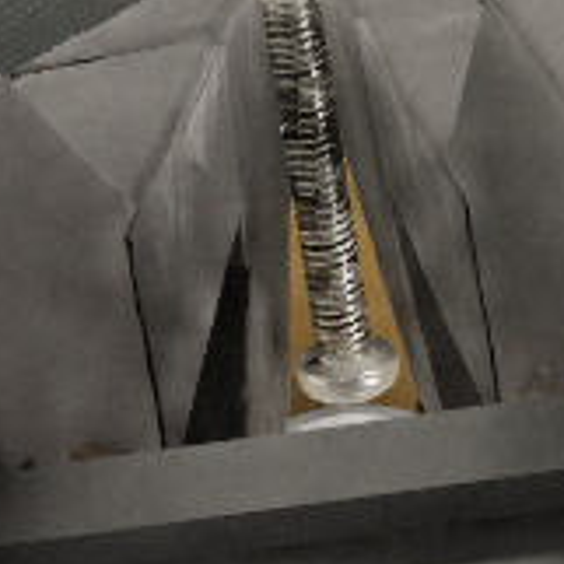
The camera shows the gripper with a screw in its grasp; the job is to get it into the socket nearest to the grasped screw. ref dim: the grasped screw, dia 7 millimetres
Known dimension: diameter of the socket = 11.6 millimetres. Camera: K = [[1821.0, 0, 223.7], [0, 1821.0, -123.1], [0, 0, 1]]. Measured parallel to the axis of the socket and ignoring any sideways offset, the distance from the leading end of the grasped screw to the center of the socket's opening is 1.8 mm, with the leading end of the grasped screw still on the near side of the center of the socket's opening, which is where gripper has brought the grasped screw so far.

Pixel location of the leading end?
[351, 392]
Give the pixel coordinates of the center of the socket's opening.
[353, 460]
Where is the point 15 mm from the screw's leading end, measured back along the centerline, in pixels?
[319, 185]
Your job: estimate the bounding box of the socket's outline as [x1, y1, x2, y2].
[266, 413, 441, 511]
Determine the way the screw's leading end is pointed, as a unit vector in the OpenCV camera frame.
[0.16, 0.98, 0.15]
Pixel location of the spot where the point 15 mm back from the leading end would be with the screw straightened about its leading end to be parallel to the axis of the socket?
[336, 190]
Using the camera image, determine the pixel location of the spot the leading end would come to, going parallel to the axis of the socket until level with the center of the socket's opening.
[353, 415]
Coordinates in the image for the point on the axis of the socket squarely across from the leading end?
[351, 436]
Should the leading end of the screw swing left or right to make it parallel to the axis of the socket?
left
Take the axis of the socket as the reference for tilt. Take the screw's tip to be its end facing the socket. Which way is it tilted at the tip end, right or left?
right
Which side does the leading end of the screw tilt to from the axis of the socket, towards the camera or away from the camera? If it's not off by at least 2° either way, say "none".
towards
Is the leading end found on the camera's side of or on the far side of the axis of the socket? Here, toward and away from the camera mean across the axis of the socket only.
far side
